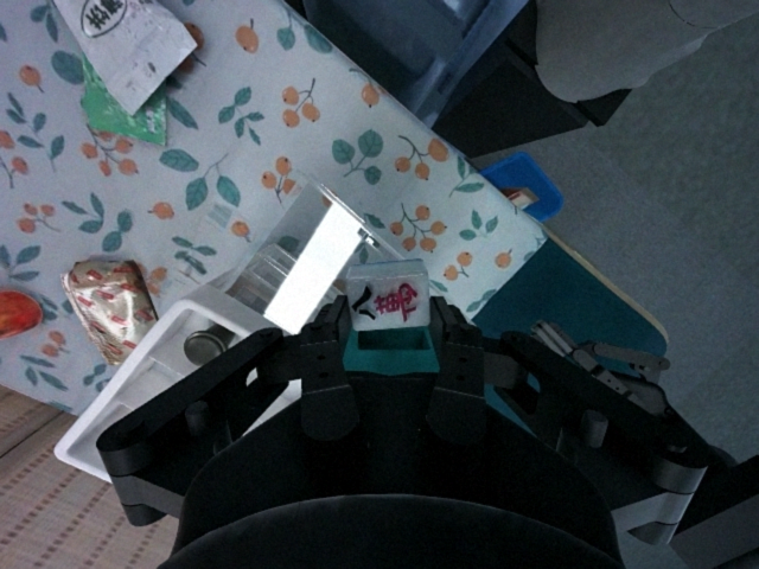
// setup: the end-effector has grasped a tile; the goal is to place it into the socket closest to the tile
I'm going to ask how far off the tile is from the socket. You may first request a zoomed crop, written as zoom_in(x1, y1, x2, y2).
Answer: zoom_in(310, 200, 490, 380)
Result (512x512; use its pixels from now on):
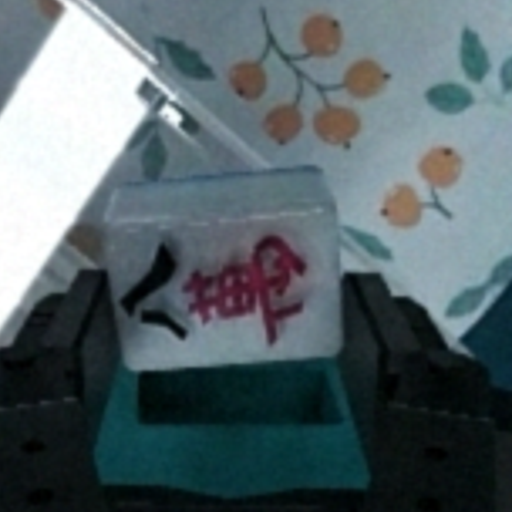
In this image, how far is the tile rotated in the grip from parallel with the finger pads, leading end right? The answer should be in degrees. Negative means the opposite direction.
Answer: 6
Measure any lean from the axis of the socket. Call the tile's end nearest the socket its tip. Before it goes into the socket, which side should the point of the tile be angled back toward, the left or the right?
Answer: It should be angled back toward the left.
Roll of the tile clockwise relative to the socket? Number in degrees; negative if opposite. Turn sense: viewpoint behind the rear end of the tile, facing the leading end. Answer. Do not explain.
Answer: 4
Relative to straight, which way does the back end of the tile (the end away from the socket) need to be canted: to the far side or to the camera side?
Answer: Far side
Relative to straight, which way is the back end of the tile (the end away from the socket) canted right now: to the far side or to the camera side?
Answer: Camera side
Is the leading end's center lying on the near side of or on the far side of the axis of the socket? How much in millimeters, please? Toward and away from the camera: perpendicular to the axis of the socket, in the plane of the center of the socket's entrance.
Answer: Near side, 21.3 mm
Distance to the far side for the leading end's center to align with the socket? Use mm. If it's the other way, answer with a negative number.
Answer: 21.3
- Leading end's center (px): [232, 339]
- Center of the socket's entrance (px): [236, 395]
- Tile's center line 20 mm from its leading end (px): [223, 252]
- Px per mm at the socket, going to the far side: 2.1
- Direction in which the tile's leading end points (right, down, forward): [0.11, 0.91, 0.40]
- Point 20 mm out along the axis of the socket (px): [240, 321]
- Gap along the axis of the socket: 25.7 mm
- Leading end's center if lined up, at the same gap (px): [241, 299]
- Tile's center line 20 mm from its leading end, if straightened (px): [237, 249]
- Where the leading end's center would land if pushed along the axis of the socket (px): [228, 445]
